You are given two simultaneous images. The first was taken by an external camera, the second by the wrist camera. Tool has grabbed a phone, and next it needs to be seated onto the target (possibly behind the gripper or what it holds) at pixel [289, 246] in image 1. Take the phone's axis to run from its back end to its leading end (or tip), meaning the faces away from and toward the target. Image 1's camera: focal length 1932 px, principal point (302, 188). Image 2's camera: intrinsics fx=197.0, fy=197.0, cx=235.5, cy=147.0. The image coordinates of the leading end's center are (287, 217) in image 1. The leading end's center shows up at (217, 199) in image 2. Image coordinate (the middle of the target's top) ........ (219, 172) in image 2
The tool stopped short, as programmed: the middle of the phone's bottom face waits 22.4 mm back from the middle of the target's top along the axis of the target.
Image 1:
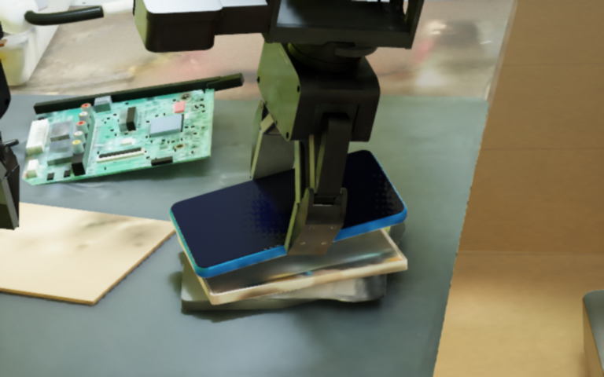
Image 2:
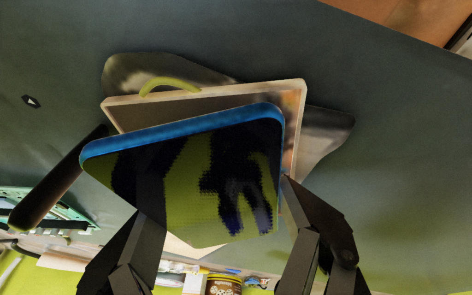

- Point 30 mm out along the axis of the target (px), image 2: (213, 210)
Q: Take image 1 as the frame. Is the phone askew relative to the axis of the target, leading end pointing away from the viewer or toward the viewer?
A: Away
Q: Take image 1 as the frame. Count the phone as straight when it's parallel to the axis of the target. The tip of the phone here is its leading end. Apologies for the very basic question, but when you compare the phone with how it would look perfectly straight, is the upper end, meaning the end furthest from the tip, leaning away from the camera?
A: No
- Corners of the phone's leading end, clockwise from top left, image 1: (168, 212), (372, 156), (410, 221), (196, 282)
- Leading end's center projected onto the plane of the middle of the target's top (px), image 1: (290, 247)
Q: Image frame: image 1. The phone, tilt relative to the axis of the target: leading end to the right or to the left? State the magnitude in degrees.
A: Right, 3 deg
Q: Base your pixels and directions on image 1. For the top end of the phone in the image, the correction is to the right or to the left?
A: right
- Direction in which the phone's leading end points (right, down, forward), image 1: [0.12, 0.79, 0.60]
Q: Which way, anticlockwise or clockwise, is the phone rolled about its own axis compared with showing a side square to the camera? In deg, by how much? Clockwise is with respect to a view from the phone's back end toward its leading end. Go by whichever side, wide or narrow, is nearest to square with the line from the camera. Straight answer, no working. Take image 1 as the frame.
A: Anticlockwise, 11 deg
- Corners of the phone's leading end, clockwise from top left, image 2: (72, 140), (279, 96), (275, 223), (193, 240)
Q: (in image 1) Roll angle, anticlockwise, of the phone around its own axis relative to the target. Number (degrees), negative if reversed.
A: 0
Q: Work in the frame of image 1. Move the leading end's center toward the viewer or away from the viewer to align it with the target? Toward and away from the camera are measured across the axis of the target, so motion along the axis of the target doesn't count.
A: Away
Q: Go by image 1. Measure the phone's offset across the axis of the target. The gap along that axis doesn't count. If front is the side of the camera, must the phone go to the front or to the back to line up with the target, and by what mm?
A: To the back, 1.4 mm.
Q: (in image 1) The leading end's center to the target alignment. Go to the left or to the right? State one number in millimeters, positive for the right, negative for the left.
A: -0.5
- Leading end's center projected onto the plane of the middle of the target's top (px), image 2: (221, 172)
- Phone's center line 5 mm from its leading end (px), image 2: (218, 207)
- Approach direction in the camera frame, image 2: [0.08, -0.71, 0.70]
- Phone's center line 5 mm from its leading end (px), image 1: (286, 211)
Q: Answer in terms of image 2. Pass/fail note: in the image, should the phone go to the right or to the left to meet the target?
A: To the left
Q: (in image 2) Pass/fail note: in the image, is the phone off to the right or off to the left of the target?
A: Off to the right
